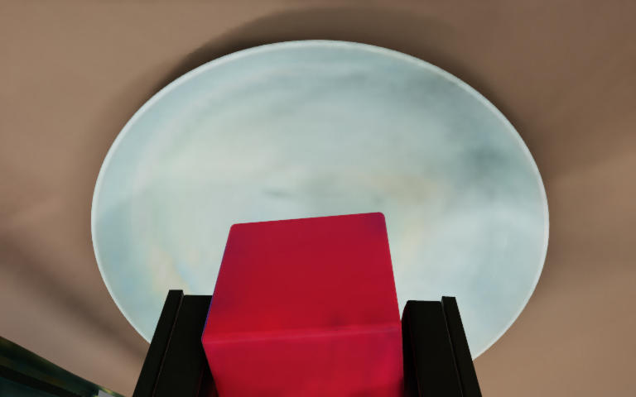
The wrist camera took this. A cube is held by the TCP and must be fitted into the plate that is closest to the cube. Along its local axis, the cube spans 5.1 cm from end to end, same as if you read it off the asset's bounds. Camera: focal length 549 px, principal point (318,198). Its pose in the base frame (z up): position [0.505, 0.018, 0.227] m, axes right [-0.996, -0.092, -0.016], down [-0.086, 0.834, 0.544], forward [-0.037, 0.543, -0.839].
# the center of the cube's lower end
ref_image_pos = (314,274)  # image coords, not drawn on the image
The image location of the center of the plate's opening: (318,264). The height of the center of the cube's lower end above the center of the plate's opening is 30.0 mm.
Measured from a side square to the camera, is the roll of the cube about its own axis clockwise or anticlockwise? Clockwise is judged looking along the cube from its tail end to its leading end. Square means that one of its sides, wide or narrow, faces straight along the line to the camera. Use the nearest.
Anticlockwise
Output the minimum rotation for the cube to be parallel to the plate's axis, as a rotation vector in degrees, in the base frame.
[-1, 0, 0]
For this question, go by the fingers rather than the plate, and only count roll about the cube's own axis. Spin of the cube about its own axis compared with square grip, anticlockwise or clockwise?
Anticlockwise
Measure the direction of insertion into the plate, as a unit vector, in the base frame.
[0.00, 0.00, -1.00]
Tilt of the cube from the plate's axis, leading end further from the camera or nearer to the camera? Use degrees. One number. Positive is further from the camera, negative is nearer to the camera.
1
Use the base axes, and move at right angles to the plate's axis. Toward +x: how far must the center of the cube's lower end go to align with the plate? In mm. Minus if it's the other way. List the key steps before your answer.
Move to the right ≈ 1.2 mm, along [-1.00, -0.07, 0.00]
Move further from the camera ≈ 20.3 mm, along [-0.07, 1.00, 0.00]
x: 1.2 × -1.0 + 20.3 × -0.07 = -2.6 mm
Final answer: -2.6
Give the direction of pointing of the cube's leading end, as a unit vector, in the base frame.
[0.00, 0.01, -1.00]
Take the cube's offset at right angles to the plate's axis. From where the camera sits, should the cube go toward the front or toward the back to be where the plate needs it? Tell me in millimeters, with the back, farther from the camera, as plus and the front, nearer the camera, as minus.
+20.3 mm
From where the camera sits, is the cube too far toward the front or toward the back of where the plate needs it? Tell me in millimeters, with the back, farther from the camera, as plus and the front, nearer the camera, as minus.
-20.3 mm
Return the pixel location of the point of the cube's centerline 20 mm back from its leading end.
(313,316)
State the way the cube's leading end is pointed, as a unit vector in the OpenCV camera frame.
[0.02, -0.53, 0.85]
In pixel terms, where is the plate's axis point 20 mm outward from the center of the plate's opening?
(317,298)
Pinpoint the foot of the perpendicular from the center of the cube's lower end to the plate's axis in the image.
(317,317)
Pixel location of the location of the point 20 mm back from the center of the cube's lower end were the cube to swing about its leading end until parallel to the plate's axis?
(313,316)
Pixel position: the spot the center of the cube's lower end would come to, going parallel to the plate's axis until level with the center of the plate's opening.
(316,223)
